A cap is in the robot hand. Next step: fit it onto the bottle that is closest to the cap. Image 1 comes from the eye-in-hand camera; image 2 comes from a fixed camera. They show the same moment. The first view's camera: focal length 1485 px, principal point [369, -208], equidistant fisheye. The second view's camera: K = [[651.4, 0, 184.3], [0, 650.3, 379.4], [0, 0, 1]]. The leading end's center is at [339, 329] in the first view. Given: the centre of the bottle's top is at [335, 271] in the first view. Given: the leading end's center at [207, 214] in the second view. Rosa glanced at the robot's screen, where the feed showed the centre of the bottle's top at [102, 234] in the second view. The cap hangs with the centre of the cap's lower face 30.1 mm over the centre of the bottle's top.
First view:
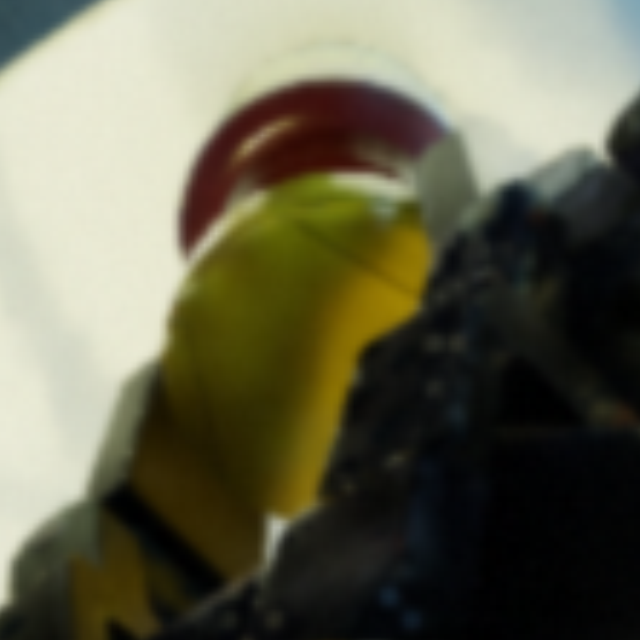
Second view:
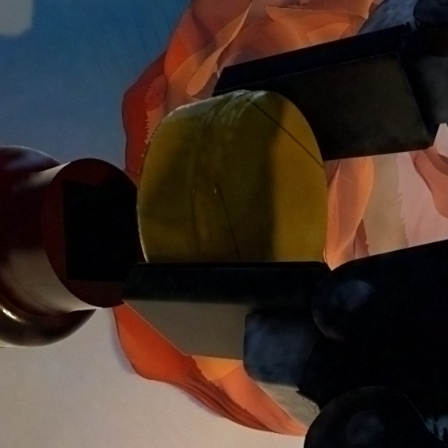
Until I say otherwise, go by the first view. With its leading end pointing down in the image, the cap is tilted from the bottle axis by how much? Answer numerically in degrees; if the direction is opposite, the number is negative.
-6
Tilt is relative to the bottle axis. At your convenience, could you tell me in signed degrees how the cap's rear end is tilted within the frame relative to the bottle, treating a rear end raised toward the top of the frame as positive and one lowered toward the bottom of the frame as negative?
-6°
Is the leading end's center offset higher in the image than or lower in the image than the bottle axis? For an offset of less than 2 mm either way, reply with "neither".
neither
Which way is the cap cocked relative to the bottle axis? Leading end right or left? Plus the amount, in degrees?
2° left
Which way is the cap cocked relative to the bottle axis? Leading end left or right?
left
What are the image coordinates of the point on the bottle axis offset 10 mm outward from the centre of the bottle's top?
[335, 288]
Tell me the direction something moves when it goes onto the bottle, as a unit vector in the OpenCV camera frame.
[-0.02, 0.09, 1.00]
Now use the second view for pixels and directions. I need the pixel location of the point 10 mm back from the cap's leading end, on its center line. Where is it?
[251, 211]
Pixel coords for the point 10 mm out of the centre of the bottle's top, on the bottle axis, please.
[133, 228]
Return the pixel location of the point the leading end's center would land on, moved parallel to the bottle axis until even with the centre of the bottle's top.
[104, 235]
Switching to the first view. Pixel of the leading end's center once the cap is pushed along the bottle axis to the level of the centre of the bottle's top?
[338, 273]
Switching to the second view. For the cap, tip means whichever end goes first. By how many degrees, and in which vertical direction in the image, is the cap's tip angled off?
5° up
